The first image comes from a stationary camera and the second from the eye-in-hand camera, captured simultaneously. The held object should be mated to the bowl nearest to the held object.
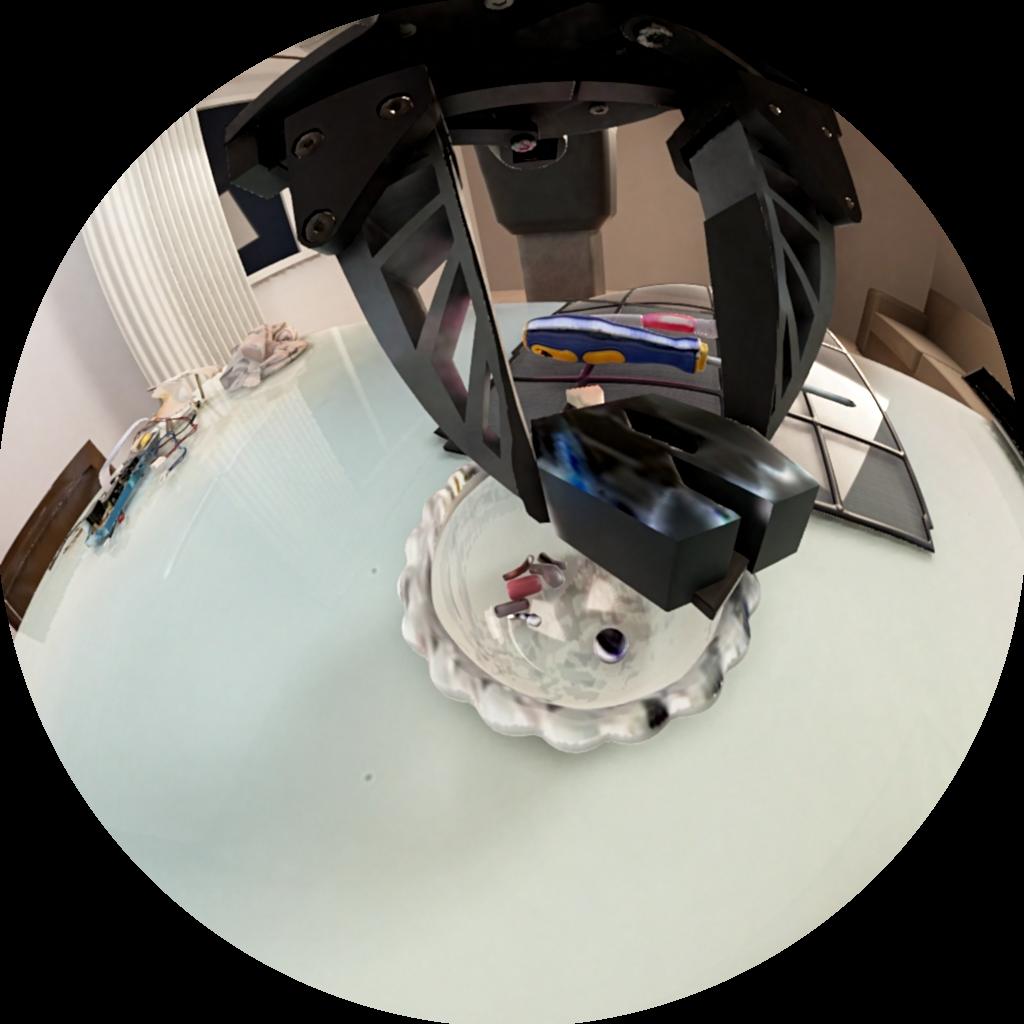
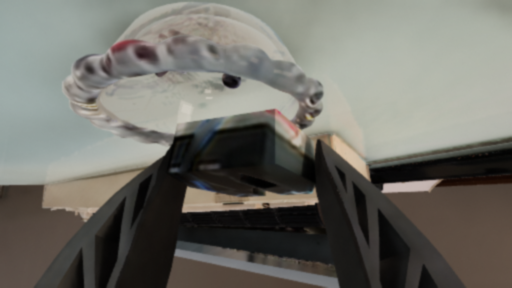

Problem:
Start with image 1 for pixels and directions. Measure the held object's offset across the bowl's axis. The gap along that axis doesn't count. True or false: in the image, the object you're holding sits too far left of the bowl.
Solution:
False
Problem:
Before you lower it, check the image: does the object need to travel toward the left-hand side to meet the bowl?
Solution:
Yes
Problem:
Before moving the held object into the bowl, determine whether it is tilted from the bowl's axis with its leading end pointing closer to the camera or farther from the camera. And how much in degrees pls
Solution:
Closer, 9°
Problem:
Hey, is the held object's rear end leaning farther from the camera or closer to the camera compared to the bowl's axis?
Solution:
Farther
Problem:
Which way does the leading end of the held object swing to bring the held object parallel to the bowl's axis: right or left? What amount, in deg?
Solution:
Left, 4°
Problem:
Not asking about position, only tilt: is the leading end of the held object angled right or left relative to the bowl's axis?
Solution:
Right
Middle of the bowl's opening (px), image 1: (580, 540)
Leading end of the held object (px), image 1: (659, 512)
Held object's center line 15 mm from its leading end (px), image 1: (664, 452)
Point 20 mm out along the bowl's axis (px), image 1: (579, 477)
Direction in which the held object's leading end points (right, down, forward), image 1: [0.18, 0.77, 0.62]
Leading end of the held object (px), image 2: (253, 144)
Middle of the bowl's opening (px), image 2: (210, 125)
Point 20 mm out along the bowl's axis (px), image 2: (209, 175)
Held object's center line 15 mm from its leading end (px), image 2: (253, 181)
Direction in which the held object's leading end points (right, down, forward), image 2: [0.00, -0.92, 0.39]
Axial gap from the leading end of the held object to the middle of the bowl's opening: 8.5 mm
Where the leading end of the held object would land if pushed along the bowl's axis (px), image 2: (252, 124)
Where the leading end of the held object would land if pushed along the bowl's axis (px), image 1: (653, 536)
